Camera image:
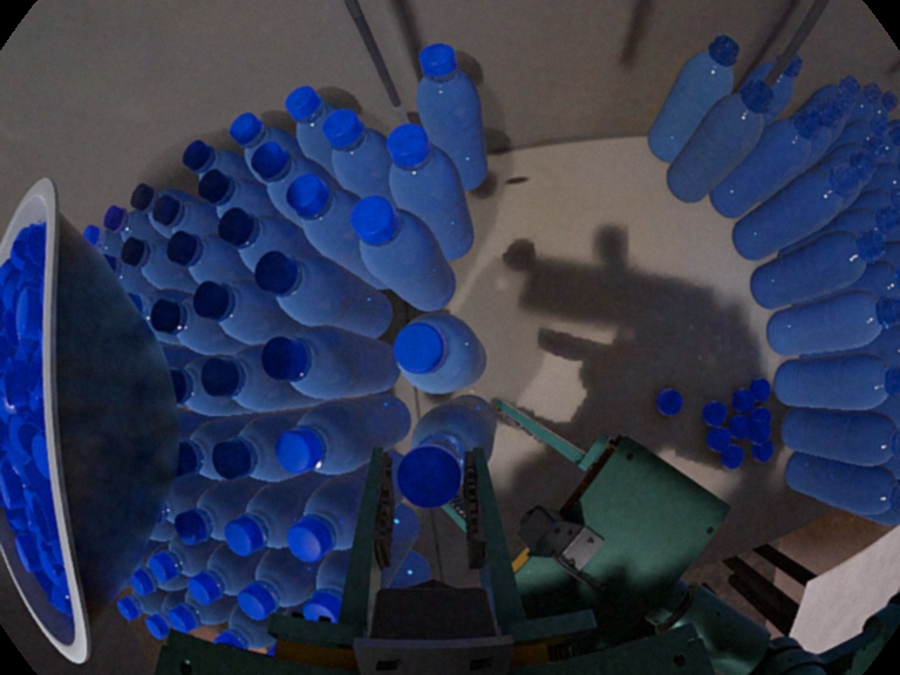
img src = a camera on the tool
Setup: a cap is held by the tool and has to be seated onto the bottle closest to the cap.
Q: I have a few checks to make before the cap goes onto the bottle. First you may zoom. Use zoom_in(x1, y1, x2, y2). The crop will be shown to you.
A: zoom_in(380, 400, 500, 520)
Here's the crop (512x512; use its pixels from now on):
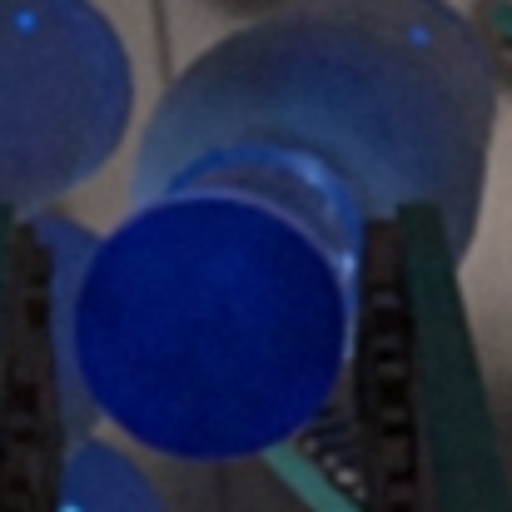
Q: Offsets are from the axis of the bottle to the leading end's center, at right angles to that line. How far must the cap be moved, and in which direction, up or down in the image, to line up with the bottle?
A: 2.8 mm down
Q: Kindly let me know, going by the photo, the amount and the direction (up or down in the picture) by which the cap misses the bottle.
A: Up, 2.8 mm
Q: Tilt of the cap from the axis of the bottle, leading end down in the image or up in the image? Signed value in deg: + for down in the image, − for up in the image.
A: 9
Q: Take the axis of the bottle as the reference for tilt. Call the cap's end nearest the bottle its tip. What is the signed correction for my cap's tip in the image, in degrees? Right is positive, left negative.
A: 11°
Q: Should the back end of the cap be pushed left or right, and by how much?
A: Left, 11°
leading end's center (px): (210, 317)
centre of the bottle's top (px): (237, 279)
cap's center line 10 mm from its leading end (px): (210, 328)
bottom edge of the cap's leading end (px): (211, 444)
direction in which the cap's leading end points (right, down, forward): [-0.06, 0.25, 0.97]
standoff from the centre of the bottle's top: 28.4 mm
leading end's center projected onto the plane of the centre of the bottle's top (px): (254, 259)
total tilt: 14°
